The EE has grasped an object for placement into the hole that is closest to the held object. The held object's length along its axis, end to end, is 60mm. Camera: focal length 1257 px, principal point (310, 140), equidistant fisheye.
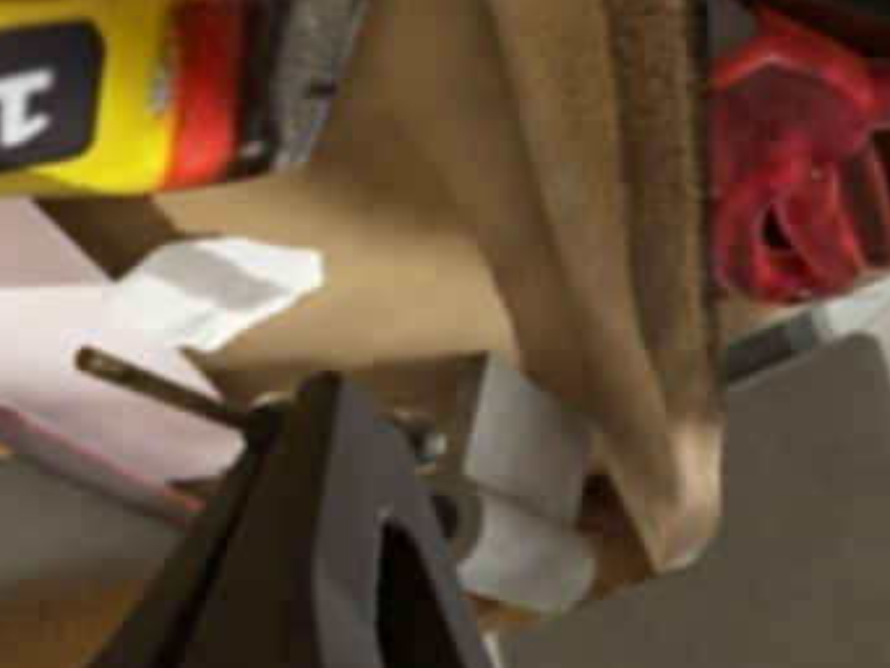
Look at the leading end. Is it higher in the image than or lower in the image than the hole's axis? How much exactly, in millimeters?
8.3 mm higher
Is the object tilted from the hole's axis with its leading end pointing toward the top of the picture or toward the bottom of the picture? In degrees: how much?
8° up
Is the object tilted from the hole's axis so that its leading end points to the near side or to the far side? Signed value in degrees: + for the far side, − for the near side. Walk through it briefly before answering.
If it were straight, the object would be seen about 31° from end-on
It's seen about 25° from end-on
Its rear end leans 31 - 25 = 6° to the near side, so its leading end points to the far side
Answer: 6
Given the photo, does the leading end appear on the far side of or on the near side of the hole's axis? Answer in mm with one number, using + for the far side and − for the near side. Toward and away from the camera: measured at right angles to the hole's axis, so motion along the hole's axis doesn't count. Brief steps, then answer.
Leading end at (420, 441), hole at (433, 521)
Gap along the axis ≈ 23.4 mm
Pushed straight in, it lands at (503, 483)
Its miss has a component of 47.2 px to the near side
Scale that way ≈ 6.73 px/mm
Offset = 47.2 / 6.73 = 7.0 mm
Answer: -7.0
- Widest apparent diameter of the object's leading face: 57 px
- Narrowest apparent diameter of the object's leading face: 51 px
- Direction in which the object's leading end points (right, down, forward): [0.49, 0.27, 0.83]
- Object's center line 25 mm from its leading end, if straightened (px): (301, 379)
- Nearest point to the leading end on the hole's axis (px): (342, 484)
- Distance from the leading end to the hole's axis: 10.8 mm
